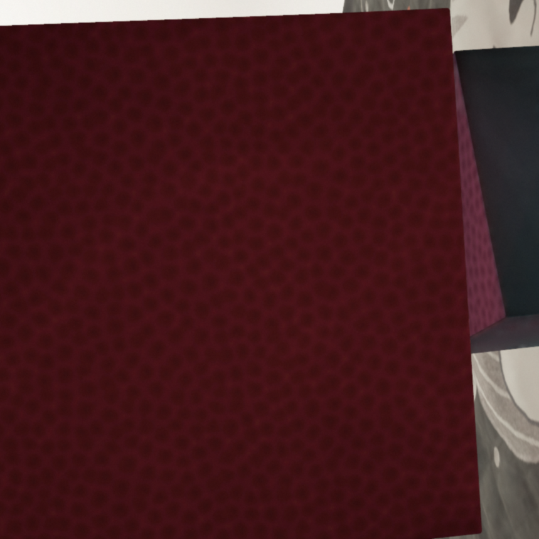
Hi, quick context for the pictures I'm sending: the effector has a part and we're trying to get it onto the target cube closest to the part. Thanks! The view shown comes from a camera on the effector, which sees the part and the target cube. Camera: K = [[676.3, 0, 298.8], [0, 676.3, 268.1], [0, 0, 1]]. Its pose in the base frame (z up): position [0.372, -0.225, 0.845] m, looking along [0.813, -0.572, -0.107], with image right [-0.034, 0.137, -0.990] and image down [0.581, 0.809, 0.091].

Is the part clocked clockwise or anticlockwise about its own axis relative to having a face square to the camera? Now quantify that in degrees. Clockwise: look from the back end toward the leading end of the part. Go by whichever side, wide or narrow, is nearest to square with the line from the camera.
clockwise, 2°
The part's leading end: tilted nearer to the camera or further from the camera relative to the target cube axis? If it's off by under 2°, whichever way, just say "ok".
ok
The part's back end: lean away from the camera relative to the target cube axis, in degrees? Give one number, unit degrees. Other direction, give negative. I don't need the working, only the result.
1
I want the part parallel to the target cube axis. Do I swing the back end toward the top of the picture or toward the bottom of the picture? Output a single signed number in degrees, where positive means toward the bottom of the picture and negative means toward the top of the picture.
1
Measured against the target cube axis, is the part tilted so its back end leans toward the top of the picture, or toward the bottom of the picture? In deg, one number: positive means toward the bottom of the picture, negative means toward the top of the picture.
-1
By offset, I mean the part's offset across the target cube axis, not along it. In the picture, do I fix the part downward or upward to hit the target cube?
Fix it upward in the picture.
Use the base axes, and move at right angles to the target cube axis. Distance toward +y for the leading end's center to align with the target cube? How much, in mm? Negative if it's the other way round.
-1.8
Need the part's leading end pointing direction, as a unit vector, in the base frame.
[0.00, 0.03, -1.00]
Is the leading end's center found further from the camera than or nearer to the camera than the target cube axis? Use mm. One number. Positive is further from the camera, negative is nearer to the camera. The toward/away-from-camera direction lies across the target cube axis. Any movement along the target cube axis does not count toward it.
11.6
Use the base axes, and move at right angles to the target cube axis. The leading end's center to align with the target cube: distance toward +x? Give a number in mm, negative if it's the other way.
-15.7
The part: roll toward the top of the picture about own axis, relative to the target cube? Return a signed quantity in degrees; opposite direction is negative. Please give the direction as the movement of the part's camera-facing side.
-16
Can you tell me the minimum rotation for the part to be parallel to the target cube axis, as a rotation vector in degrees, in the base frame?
[-2, 0, 0]
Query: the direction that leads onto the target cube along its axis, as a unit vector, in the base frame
[0.00, 0.00, -1.00]
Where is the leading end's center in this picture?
(403, 269)
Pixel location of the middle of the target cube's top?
(437, 224)
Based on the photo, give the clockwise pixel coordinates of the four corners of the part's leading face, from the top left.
(451, 6), (485, 536), (377, 414), (357, 118)
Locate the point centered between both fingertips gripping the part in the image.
(235, 508)
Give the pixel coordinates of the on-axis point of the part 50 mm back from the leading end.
(212, 283)
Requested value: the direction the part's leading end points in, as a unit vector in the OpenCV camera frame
[0.99, -0.07, 0.09]
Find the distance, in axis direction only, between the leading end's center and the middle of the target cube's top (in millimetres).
6.5 mm
